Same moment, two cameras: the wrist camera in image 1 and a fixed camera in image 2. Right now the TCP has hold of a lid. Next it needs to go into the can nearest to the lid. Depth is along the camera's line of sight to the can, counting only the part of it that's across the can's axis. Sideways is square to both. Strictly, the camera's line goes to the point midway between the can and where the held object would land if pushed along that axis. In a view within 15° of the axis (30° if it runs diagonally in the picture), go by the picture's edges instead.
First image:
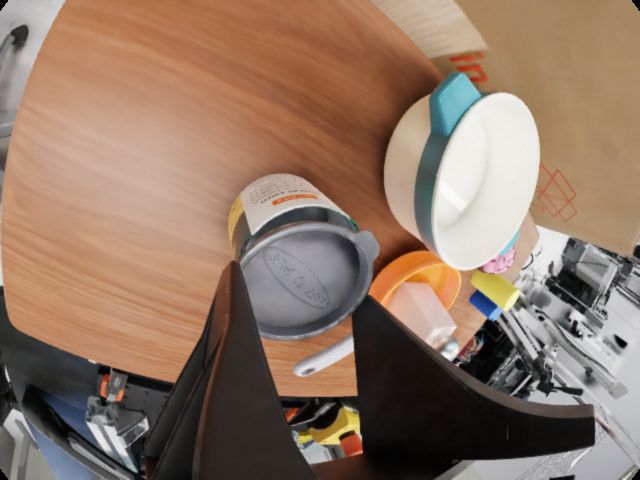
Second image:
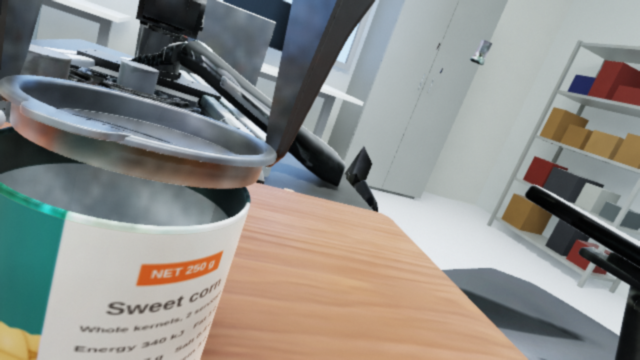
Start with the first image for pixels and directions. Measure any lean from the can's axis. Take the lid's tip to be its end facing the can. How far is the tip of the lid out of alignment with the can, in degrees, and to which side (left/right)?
4 degrees, right
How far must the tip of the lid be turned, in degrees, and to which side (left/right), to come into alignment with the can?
4 degrees, left
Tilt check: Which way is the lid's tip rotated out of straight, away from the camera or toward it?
The tip is rotated 2° toward the camera.
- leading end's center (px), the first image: (299, 280)
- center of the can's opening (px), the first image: (304, 269)
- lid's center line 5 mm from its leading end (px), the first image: (302, 287)
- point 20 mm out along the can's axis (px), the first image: (319, 295)
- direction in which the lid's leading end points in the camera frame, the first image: [-0.31, -0.51, 0.80]
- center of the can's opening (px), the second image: (132, 167)
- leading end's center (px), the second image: (148, 146)
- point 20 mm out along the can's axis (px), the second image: (149, 93)
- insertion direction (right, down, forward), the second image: [-0.33, 0.91, 0.25]
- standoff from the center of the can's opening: 5.5 mm
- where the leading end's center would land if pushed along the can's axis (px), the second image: (144, 165)
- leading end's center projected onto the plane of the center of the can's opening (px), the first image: (296, 273)
